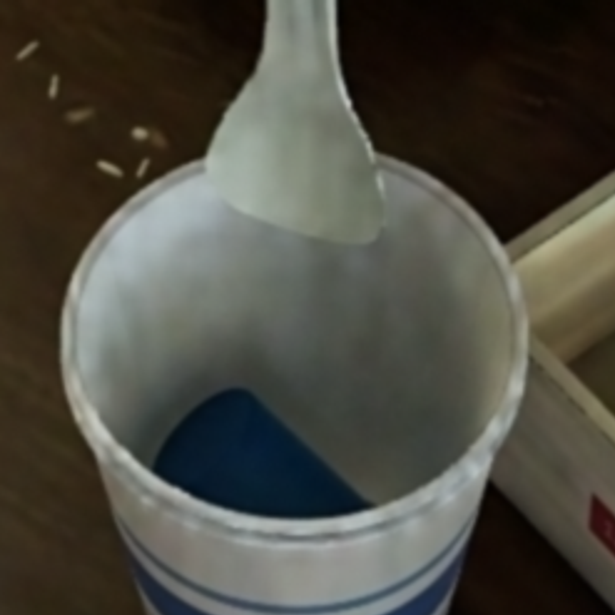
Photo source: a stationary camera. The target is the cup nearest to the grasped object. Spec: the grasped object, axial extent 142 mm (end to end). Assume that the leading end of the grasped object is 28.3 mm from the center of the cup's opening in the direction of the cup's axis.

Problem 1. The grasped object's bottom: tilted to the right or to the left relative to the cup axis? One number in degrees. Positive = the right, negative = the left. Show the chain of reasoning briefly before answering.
Bottom at (305, 231)
50 mm back along its center line: (301, 67)
If it were straight, that would be at (303, 68)
The difference has a component of 1.8 px to the left
At about 5.79 px/mm, that's 1.8 / 5.79 = 0.3 mm
Its tail end leans asin(0.3 / 50) = 0° that way
Answer: 0
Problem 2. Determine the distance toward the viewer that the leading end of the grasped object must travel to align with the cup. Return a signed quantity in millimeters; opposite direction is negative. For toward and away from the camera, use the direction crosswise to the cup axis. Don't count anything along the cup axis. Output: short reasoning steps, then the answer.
Bottom at (305, 231), cup at (293, 331)
Gap along the axis ≈ 28.3 mm
Pushed straight in, it lands at (306, 316)
Its miss has a component of 15.0 px away from the viewer
Scale that way ≈ 4.43 px/mm
Offset = 15.0 / 4.43 = 3.4 mm
Answer: 3.4
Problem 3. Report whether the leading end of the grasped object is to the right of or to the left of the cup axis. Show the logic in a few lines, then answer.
Bottom at (305, 231), cup at (293, 331)
Gap along the axis ≈ 28.3 mm
Pushed straight in, it lands at (306, 316)
Its miss has a component of 13.9 px to the right
Scale that way ≈ 5.31 px/mm
Offset = 13.9 / 5.31 = 2.6 mm
Answer: Right
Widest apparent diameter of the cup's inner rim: 439 px
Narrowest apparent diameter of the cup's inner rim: 365 px
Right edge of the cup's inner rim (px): (515, 327)
